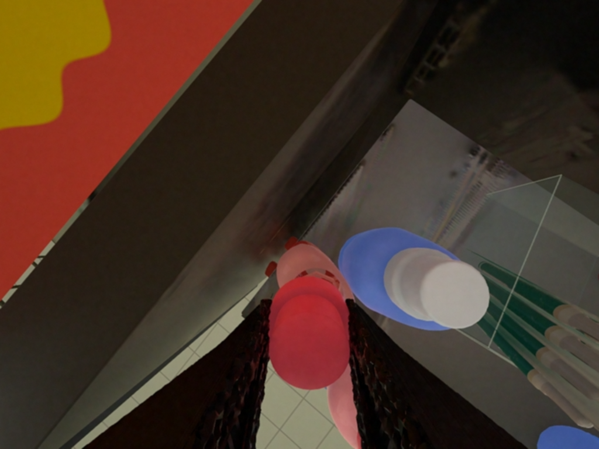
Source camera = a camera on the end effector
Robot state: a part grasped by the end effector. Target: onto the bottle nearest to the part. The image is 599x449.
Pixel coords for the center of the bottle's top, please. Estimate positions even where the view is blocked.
(316,299)
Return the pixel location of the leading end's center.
(308,314)
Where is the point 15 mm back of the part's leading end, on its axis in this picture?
(308,332)
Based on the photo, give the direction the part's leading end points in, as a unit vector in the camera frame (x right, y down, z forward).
[0.04, -0.04, 1.00]
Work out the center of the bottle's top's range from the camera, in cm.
13.1 cm
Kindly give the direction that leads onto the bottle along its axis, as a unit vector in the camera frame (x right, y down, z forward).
[0.05, 0.08, 1.00]
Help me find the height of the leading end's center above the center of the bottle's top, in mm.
26.5 mm
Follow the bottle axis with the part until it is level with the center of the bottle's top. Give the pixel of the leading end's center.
(308,298)
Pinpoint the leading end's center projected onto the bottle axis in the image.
(318,314)
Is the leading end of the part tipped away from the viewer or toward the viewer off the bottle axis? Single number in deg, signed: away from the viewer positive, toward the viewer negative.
-7
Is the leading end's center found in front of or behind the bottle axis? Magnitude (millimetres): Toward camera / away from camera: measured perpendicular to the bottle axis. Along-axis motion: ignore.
in front, 0.3 mm
